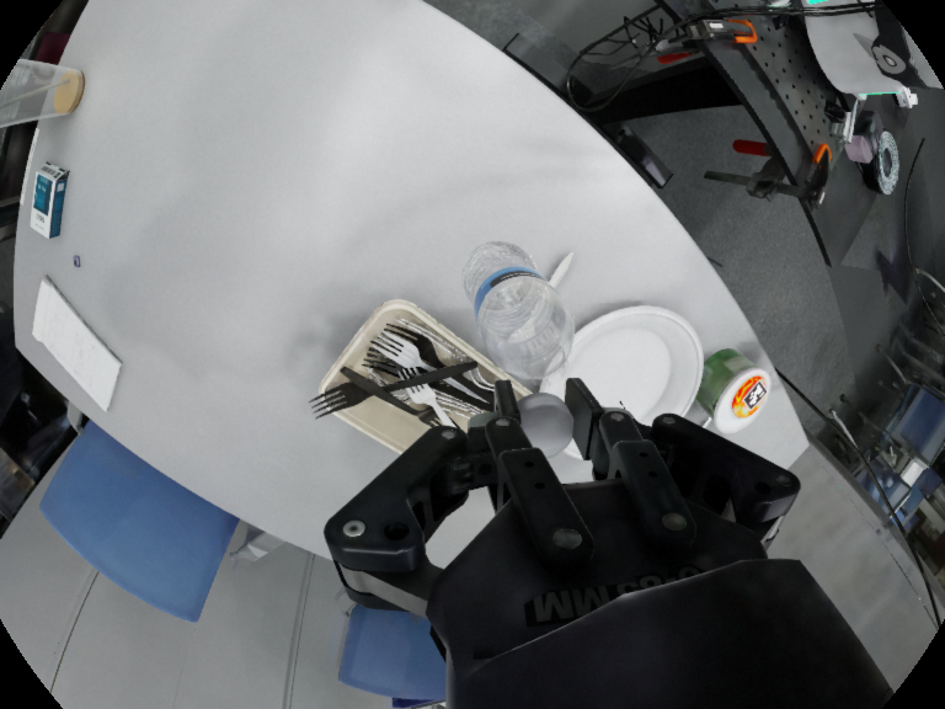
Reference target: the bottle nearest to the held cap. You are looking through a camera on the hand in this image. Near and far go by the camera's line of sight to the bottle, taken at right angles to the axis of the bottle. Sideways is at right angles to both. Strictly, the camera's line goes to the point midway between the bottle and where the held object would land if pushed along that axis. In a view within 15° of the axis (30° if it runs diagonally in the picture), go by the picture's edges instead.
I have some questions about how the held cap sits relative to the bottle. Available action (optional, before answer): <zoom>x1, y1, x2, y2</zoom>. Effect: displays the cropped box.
<zoom>430, 310, 590, 470</zoom>
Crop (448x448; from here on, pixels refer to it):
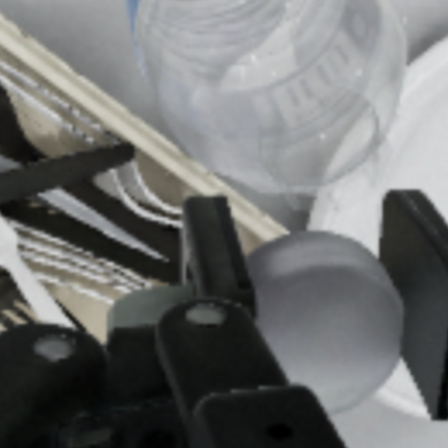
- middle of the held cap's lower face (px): (303, 307)
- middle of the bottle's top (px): (331, 163)
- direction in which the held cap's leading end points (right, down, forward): [-0.05, -0.36, 0.93]
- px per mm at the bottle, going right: 5.2
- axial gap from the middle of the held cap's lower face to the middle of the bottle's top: 35.8 mm
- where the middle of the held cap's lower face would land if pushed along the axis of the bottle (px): (260, 194)

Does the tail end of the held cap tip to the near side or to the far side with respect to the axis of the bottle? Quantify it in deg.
near side, 7°
